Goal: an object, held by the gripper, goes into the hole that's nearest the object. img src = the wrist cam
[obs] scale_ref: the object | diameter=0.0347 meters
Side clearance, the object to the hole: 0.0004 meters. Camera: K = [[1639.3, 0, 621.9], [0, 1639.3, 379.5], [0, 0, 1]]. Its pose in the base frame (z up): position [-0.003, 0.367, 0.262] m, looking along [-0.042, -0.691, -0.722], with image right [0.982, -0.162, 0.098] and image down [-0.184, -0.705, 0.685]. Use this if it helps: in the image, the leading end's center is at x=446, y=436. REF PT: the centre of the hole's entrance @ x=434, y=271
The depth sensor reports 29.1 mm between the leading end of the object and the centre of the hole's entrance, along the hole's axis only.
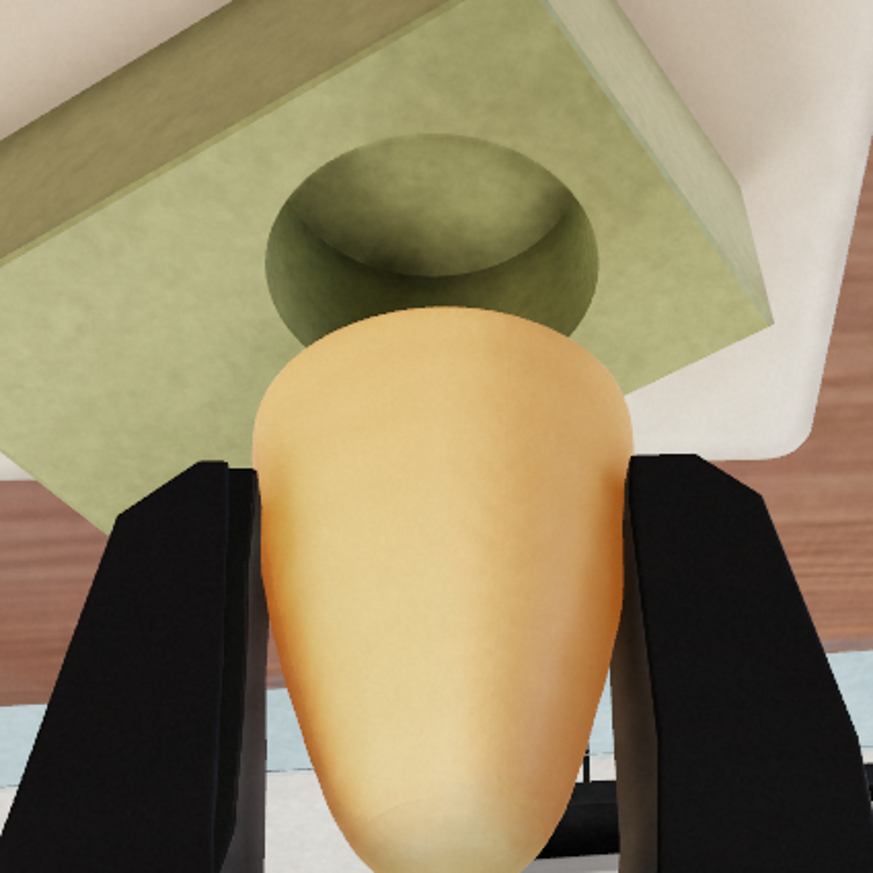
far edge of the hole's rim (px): x=438, y=391
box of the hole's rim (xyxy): [265, 133, 598, 391]
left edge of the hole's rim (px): x=265, y=274
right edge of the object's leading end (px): x=632, y=432
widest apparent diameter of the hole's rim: 333 px
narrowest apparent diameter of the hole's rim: 257 px
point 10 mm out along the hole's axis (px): x=436, y=333
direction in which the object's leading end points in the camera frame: [-0.09, -0.73, 0.68]
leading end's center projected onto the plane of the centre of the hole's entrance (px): x=440, y=239
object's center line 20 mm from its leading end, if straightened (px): x=450, y=605

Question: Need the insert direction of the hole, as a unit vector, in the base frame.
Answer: [0.00, 0.00, -1.00]

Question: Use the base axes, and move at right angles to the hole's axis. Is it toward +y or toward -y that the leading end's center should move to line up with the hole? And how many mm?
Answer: 4 mm -y

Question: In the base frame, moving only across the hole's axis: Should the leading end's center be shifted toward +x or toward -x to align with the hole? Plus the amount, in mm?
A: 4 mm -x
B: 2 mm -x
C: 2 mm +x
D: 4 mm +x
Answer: B

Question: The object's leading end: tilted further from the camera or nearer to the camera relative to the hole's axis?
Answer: nearer

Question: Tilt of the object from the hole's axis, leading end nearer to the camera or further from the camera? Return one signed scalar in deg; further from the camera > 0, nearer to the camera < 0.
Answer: -3

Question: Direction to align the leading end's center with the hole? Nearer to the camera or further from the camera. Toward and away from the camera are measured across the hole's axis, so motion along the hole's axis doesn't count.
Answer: further

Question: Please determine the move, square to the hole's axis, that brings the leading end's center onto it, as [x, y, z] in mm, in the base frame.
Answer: [-1.6, -4.1, 0.0]

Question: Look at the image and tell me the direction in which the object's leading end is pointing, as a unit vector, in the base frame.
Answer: [0.02, 0.05, -1.00]
